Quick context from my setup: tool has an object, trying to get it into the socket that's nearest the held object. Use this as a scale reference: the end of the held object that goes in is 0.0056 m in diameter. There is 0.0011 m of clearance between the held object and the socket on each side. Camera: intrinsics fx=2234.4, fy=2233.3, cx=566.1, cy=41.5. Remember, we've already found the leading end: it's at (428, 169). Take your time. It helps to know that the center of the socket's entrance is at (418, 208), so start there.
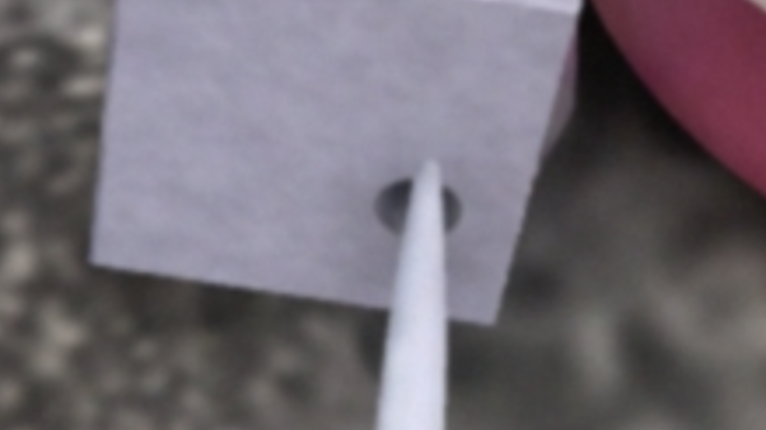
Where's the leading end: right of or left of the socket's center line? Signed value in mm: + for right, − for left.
0.6

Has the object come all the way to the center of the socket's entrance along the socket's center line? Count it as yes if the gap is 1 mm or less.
Yes

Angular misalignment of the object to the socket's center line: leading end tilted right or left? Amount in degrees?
Left, 1°

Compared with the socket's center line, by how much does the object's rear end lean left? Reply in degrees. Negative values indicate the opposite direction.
-1

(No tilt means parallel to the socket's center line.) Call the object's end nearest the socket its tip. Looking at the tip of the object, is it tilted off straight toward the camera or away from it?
Toward

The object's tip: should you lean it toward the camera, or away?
away

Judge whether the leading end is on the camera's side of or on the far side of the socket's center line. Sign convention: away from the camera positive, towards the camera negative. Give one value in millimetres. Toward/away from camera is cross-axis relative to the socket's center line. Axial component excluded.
-5.9

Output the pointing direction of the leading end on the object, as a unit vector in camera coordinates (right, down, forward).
[0.00, -0.68, 0.73]

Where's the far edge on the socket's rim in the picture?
(415, 237)

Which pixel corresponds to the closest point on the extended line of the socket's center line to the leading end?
(418, 212)

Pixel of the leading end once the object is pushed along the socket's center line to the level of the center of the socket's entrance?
(428, 165)

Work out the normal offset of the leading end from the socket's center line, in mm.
6.0 mm
